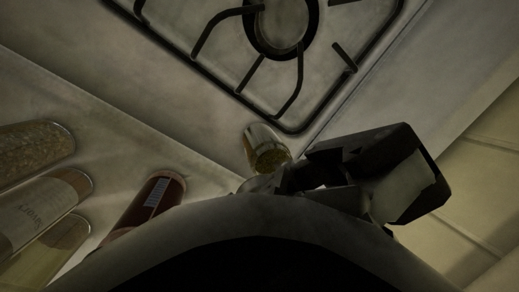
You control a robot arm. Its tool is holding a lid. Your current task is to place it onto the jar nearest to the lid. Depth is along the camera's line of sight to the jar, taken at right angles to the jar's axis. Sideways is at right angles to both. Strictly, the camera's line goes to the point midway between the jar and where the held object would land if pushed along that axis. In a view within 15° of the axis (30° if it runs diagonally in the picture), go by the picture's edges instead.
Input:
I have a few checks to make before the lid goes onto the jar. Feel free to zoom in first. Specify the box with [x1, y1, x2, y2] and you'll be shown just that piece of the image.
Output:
[200, 140, 320, 260]
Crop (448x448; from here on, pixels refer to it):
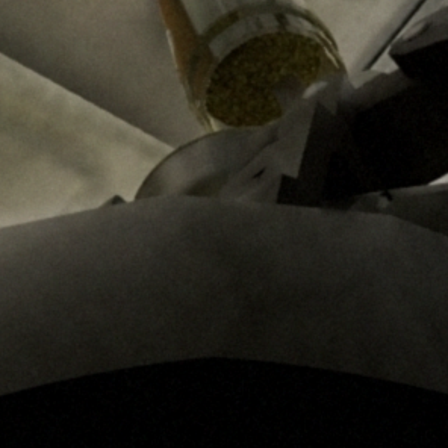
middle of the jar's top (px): (275, 97)
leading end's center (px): (235, 217)
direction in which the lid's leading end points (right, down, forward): [-0.18, -0.37, 0.91]
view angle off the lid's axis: 40.0°
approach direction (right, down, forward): [-0.18, -0.36, 0.92]
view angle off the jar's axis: 31.4°
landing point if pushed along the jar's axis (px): (209, 134)
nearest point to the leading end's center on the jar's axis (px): (315, 172)
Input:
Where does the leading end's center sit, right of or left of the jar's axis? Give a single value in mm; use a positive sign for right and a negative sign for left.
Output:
-19.6
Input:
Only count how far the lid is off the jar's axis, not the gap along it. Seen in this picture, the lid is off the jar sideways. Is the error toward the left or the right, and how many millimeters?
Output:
Toward the left, 19.6 mm
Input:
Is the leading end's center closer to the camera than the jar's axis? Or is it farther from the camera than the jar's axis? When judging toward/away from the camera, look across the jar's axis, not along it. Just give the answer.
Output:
farther
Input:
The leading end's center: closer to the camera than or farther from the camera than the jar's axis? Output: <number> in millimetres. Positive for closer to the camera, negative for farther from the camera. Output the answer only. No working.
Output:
-2.6
